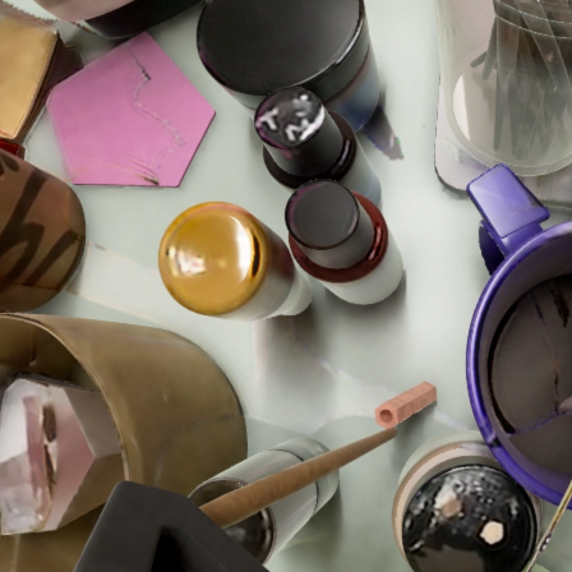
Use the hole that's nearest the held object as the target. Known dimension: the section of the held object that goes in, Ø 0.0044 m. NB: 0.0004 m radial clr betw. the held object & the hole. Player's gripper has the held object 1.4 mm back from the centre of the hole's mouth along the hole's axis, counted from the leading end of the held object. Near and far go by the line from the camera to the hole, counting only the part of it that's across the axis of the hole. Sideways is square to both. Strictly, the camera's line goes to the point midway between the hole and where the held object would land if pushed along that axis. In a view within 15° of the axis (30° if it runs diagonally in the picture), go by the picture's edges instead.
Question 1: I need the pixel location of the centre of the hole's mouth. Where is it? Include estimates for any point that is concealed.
(386, 416)
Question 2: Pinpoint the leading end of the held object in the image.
(393, 432)
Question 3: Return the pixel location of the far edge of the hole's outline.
(380, 419)
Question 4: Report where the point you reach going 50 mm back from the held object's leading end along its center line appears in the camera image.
(340, 456)
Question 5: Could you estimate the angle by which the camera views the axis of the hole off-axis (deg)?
29°
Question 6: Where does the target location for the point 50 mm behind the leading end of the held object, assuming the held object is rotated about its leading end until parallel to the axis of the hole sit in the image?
(325, 475)
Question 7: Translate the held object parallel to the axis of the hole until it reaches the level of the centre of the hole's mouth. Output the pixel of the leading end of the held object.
(395, 431)
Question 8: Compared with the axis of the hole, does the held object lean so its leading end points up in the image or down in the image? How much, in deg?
Down, 3°
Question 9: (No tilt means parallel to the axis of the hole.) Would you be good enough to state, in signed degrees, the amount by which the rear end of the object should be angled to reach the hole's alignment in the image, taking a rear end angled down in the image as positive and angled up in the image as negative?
+3°
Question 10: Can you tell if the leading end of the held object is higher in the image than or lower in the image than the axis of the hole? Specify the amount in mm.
Lower, 6 mm
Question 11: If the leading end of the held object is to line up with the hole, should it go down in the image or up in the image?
Up
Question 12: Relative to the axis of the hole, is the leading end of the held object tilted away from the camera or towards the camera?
Away
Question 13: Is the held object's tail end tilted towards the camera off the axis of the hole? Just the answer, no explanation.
Yes
